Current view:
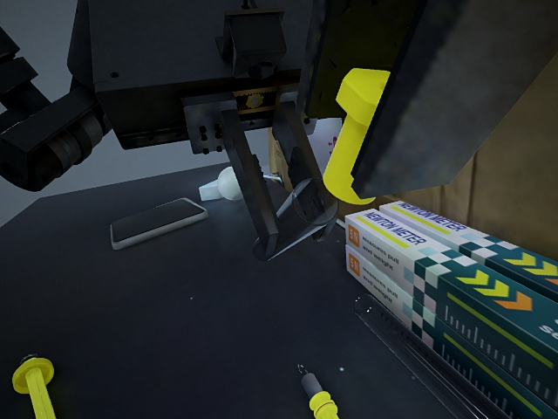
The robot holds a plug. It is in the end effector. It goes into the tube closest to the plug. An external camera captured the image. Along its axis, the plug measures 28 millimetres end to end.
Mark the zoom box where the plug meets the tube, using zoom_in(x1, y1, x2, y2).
zoom_in(260, 140, 390, 270)
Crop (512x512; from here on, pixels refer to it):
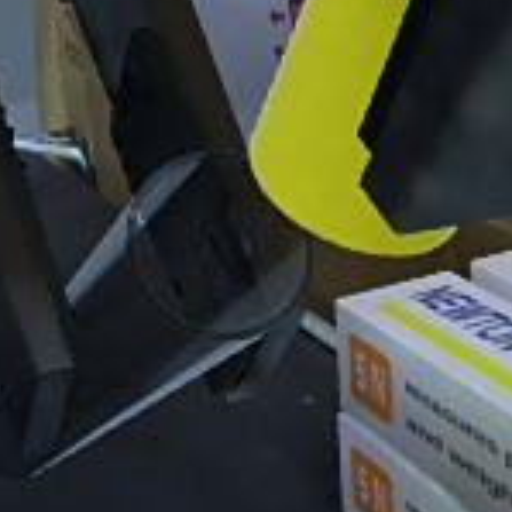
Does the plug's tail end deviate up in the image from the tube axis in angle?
yes
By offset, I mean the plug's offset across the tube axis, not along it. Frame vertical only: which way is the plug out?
Toward the bottom
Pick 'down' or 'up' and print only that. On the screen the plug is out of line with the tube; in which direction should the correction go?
up
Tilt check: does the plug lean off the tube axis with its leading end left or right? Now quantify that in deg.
left, 3 degrees
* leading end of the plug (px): x=352, y=181
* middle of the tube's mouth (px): x=222, y=243
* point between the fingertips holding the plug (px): x=425, y=3
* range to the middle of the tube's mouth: 11.8 cm
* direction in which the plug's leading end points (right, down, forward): [-0.21, 0.69, 0.69]
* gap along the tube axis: 28.3 mm
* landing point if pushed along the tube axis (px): x=233, y=276
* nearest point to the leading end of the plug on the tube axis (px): x=337, y=138
